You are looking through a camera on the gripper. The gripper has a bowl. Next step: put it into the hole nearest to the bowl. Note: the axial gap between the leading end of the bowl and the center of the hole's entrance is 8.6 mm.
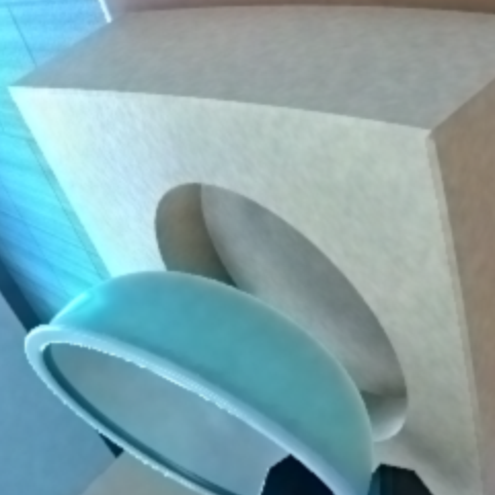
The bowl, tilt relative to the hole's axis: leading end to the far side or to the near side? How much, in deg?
far side, 2°

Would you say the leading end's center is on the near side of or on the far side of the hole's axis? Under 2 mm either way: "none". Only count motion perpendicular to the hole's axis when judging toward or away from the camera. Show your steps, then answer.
Leading end at (246, 344), hole at (271, 322)
Gap along the axis ≈ 8.6 mm
Pushed straight in, it lands at (275, 316)
Its miss has a component of 7.2 px to the near side
Scale that way ≈ 2.05 px/mm
Offset = 7.2 / 2.05 = 3.5 mm
Answer: near side

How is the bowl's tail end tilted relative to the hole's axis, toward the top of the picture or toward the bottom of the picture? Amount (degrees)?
down, 15°

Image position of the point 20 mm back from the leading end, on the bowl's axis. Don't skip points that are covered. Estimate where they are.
(197, 430)

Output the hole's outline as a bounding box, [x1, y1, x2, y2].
[154, 183, 407, 441]

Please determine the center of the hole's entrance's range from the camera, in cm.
14.9 cm
